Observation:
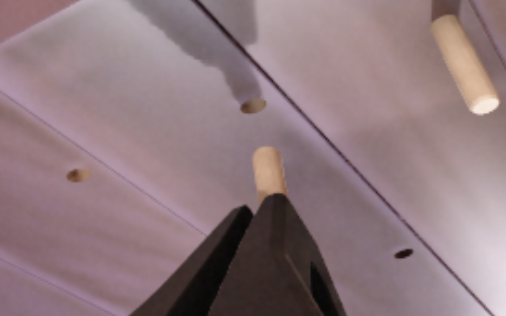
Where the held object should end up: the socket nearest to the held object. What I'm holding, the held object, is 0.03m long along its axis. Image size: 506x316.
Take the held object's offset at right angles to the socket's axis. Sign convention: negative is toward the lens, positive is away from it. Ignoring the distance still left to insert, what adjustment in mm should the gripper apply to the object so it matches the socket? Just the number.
-3.6
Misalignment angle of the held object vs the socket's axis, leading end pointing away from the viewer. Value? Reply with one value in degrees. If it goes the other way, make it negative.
10
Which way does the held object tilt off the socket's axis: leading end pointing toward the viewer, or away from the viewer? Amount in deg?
Away, 10°
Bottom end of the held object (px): (266, 153)
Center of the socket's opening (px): (253, 106)
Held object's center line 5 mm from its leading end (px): (269, 173)
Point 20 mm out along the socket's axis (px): (279, 193)
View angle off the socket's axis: 57°
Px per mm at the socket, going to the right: 4.9
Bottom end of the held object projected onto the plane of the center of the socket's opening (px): (254, 115)
